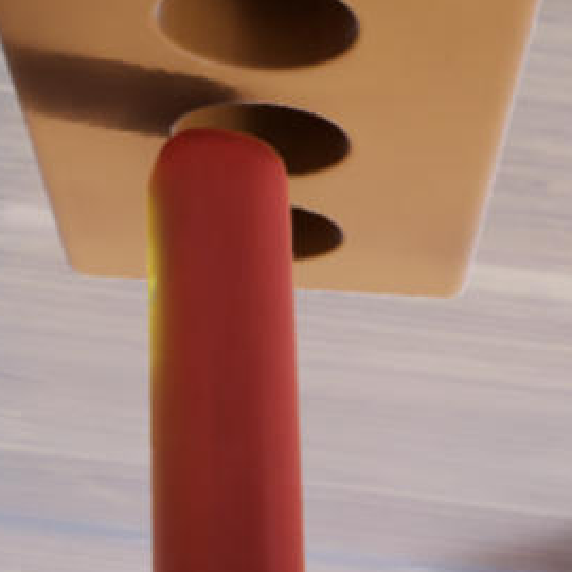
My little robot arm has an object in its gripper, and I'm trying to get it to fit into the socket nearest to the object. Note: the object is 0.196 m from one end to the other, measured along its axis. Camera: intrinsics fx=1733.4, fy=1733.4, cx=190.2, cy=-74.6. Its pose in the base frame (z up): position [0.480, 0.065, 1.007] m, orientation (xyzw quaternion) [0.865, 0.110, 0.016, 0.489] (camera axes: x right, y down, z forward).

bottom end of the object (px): (216, 147)
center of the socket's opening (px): (259, 141)
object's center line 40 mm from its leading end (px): (193, 506)
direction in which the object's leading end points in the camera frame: [0.06, -0.75, 0.66]
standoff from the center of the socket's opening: 4.2 mm
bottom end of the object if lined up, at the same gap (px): (257, 176)
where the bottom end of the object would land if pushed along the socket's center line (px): (219, 112)
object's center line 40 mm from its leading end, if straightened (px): (186, 529)
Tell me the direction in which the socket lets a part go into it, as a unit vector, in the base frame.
[0.00, 0.00, -1.00]
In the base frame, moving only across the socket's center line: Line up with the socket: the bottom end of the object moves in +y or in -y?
-y
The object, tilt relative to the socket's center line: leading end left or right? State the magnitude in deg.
left, 1 degree
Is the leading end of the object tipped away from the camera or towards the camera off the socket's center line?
away
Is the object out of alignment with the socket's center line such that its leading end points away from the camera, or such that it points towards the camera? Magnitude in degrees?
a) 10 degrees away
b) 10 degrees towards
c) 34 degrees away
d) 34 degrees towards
a
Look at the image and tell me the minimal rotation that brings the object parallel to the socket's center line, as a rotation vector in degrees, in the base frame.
[10, 1, 0]
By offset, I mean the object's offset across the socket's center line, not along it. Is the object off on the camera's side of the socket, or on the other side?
the camera's side
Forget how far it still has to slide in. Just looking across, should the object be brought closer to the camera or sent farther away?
farther away
